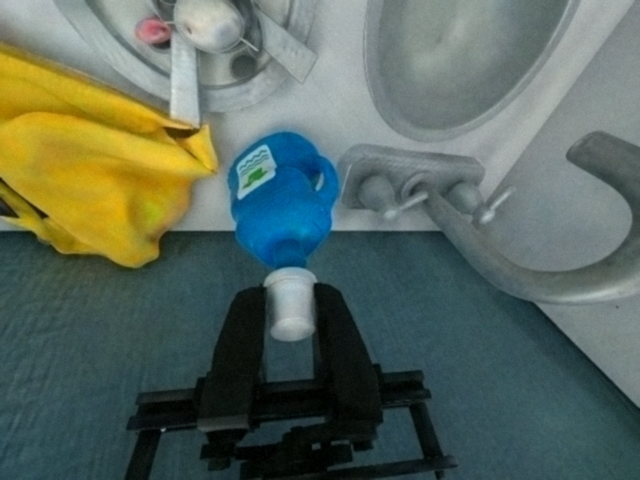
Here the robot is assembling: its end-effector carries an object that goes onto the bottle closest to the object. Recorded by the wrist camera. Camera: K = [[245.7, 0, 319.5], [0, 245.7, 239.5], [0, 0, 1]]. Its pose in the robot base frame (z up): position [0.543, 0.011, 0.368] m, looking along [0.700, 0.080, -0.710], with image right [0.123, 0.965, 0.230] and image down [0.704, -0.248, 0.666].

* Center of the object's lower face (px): (290, 283)
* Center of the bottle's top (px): (291, 266)
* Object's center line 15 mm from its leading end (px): (292, 311)
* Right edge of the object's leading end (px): (316, 280)
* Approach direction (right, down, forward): [-0.23, -0.67, 0.71]
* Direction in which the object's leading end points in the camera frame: [-0.12, -0.68, 0.72]
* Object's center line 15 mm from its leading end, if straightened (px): (295, 310)
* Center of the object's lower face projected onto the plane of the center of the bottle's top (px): (288, 270)
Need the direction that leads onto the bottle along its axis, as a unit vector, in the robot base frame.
[0.00, 0.00, -1.00]
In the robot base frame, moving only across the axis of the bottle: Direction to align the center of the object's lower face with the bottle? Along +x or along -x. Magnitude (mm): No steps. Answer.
2 mm -x
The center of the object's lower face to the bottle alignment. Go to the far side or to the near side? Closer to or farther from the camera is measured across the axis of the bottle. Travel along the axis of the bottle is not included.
Near side
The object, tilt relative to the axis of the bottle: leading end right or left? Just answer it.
Right
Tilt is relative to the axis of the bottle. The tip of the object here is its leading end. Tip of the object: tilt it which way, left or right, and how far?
6° to the left
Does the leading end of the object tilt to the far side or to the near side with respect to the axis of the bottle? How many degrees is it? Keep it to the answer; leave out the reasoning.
0°
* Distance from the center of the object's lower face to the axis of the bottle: 3 mm
